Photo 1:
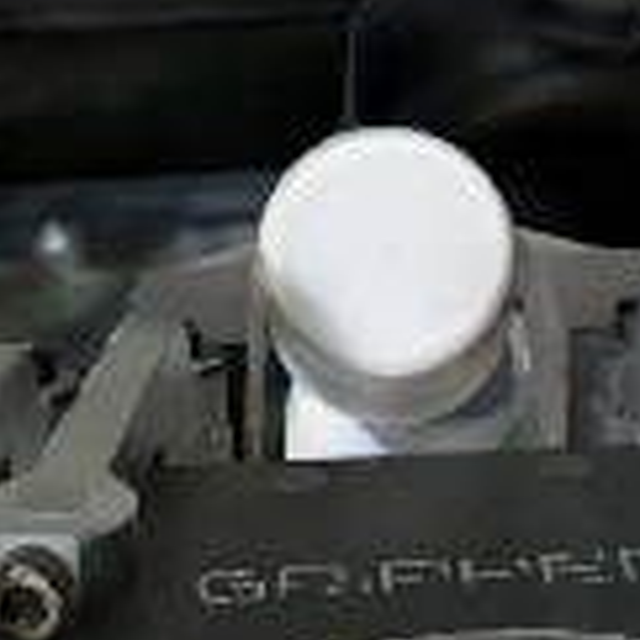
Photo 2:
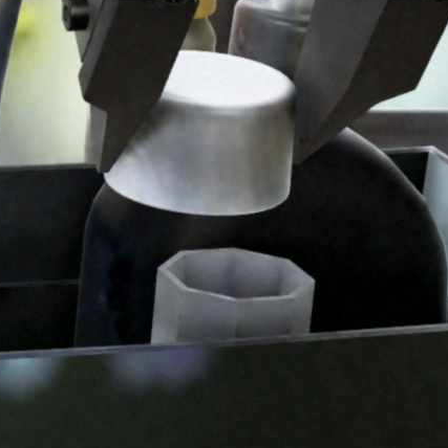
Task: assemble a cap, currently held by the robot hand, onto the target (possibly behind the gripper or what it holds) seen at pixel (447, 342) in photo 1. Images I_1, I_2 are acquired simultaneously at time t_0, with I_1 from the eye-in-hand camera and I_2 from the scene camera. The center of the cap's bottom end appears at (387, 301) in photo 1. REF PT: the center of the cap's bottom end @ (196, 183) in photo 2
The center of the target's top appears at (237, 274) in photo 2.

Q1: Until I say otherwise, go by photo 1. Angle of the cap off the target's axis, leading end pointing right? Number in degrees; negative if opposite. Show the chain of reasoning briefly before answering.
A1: Leading end at (387, 301)
10 mm back along its center line: (389, 274)
If it were straight, that would be at (391, 272)
The difference has a component of 0.9 px left
At about 7.96 px/mm, that's 0.9 / 7.96 = 0.1 mm
Its back end leans asin(0.1 / 10) = 1° that way, so its leading end points right
Answer: 1
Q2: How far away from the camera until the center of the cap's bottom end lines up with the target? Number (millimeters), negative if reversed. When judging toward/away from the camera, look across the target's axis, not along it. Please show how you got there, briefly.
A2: Photo 1: leading end at (387, 301), target at (447, 342)
Photo 2: leading end at (196, 183), target at (237, 274)
Let g be the gap along the axis, d the offset away from photo 1's camera, and s the offset to the right in photo 1
s ≈ -8.9 mm
In photo 1 it looks 3.3 mm out along the axis: 0.35 g + 0.94 d + 0.05 s = 3.3
In photo 2 it looks 14.8 mm out along the axis: 0.94 g + 0.34 d + 0.05 s = 14.8
Solving: g = 17.1 mm, d = -2.4 mm
Answer: 2.4
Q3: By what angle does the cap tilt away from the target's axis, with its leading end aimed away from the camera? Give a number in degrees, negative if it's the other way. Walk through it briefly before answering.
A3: Leading end at (387, 301)
10 mm back along its center line: (389, 274)
If it were straight, that would be at (391, 272)
The difference has a component of 2.3 px towards the camera
At about 7.55 px/mm, that's 2.3 / 7.55 = 0.3 mm
Its back end leans asin(0.3 / 10) = 2° that way, so its leading end points away from the camera
Answer: 2
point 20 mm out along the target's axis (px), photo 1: (459, 288)
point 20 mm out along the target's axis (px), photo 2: (248, 165)
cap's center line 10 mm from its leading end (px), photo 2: (201, 128)
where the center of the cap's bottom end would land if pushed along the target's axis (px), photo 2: (188, 276)
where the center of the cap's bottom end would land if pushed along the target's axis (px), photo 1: (381, 346)
